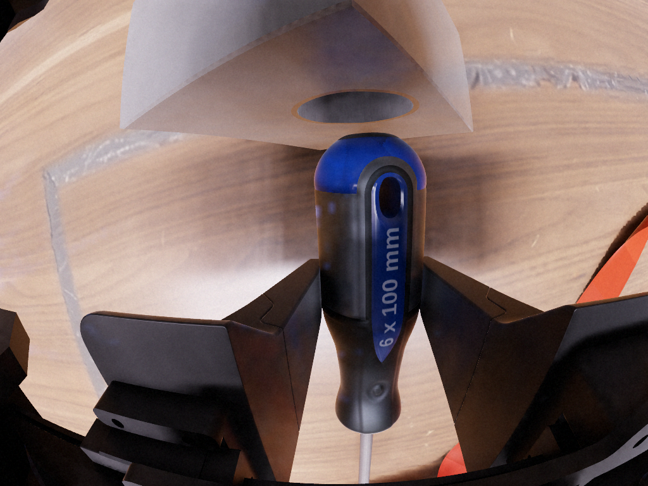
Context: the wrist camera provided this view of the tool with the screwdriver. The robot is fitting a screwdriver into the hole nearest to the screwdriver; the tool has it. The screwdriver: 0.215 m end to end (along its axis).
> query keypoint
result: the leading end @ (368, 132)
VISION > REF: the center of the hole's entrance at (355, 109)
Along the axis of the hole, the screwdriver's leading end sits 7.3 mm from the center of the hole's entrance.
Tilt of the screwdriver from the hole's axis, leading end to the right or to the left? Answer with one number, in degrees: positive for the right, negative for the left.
2
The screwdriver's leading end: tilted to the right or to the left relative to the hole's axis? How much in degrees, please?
right, 2°
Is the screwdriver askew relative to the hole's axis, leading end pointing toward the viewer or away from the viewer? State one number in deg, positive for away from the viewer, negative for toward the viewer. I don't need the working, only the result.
-9
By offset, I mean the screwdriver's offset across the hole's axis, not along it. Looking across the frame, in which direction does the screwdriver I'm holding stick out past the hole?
To the right.
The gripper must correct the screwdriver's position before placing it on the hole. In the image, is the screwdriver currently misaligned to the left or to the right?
To the right
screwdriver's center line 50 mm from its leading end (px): (371, 288)
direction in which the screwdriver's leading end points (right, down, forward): [-0.05, -0.96, -0.29]
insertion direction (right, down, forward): [-0.06, -0.99, -0.13]
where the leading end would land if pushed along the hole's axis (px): (367, 109)
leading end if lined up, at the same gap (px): (357, 133)
